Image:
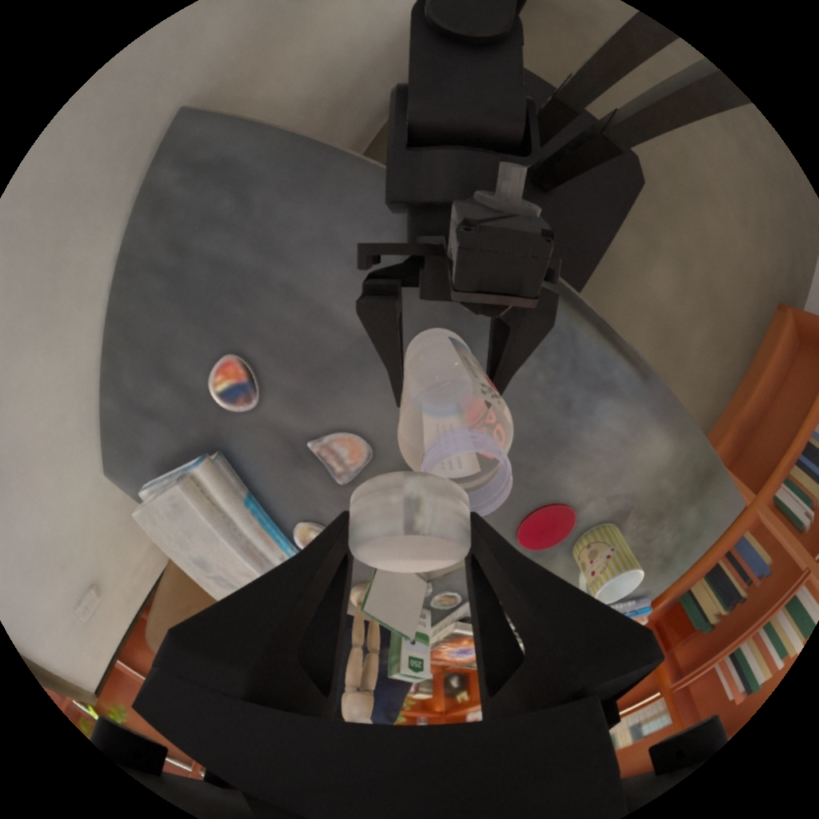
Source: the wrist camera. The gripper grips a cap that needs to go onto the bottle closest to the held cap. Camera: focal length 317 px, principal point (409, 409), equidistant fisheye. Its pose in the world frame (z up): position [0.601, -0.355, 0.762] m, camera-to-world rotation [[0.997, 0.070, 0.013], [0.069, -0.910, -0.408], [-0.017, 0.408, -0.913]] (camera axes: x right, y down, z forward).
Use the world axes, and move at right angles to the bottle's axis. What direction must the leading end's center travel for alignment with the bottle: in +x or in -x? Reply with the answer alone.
+x

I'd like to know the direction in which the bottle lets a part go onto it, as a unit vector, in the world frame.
[0.00, 0.00, -1.00]

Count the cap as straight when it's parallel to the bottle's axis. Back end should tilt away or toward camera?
toward

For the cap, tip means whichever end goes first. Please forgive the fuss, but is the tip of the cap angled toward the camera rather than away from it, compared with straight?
Yes

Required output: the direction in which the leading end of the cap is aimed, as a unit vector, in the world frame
[-0.04, 0.32, -0.95]

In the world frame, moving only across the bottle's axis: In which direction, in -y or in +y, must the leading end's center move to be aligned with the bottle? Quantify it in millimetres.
+y, 2.1 mm

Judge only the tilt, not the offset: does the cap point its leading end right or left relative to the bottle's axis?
right

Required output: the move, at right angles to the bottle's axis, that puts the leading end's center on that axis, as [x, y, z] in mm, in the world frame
[22.2, 2.1, 0.0]
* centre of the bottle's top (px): (468, 488)
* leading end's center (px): (409, 503)
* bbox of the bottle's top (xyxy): [423, 449, 512, 520]
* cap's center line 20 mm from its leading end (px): (409, 555)
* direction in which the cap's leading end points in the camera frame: [0.00, -0.68, 0.74]
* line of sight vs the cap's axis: 59°
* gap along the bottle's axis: 8.0 mm
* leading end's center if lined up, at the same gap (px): (471, 501)
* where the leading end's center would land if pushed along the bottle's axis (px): (410, 489)
